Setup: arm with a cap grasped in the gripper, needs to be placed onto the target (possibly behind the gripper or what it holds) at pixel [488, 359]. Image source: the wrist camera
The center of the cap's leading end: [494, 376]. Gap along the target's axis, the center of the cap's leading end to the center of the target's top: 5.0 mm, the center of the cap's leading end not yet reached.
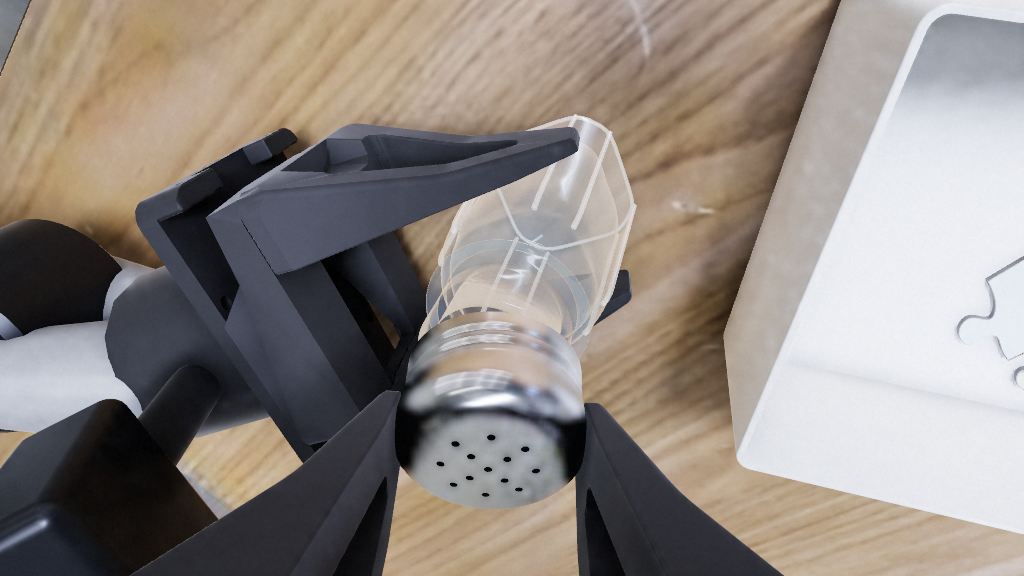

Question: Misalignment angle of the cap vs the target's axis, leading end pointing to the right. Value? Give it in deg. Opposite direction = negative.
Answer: -13
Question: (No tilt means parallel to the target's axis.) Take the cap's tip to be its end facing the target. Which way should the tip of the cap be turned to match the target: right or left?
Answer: Right
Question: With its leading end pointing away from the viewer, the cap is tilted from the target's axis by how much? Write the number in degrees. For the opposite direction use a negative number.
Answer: -4
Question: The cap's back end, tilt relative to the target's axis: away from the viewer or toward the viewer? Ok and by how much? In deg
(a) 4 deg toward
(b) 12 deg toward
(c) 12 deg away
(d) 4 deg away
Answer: d
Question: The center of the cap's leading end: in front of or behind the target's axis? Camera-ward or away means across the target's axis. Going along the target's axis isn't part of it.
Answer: in front
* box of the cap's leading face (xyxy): [408, 311, 581, 430]
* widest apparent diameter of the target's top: 150 px
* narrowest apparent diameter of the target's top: 115 px
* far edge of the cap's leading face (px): [471, 427]
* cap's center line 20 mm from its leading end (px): [488, 463]
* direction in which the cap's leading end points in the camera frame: [0.03, -0.63, 0.78]
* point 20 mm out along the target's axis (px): [459, 427]
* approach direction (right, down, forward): [0.22, -0.50, 0.84]
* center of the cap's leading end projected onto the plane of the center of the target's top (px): [500, 360]
